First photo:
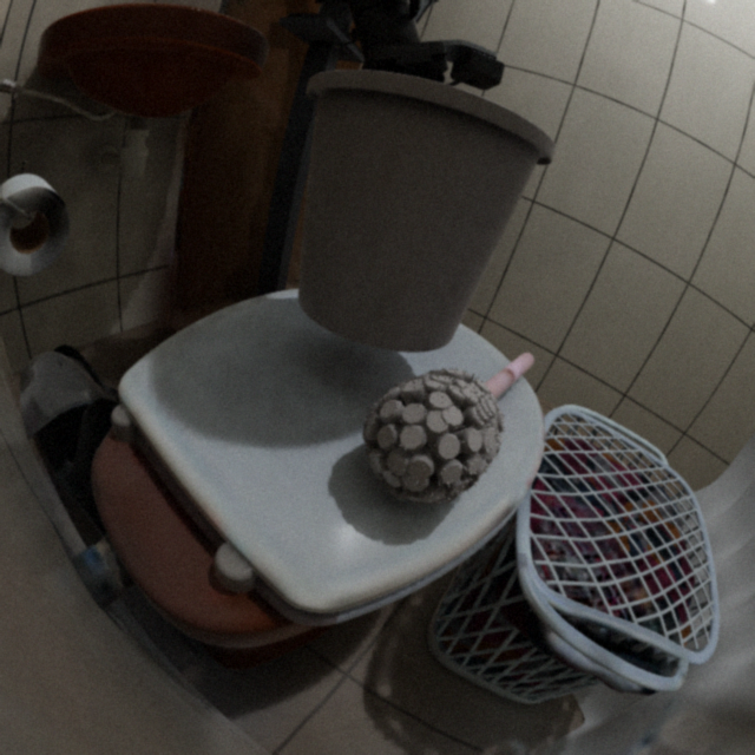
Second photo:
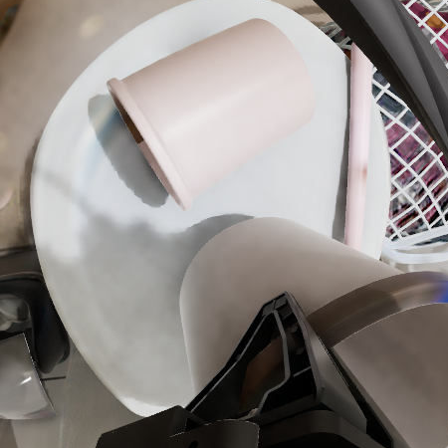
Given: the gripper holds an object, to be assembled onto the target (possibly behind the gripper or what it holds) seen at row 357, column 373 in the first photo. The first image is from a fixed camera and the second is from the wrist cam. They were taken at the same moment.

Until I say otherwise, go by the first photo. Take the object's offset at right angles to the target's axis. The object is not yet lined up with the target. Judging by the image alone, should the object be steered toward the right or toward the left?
Toward the right
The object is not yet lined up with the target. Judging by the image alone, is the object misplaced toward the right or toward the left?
Toward the left
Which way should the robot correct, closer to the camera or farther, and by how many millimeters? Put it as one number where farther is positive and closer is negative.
+18.1 mm
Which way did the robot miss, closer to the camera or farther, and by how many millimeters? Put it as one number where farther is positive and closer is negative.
-18.1 mm
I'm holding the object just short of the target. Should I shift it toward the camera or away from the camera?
I should shift it away from the camera.
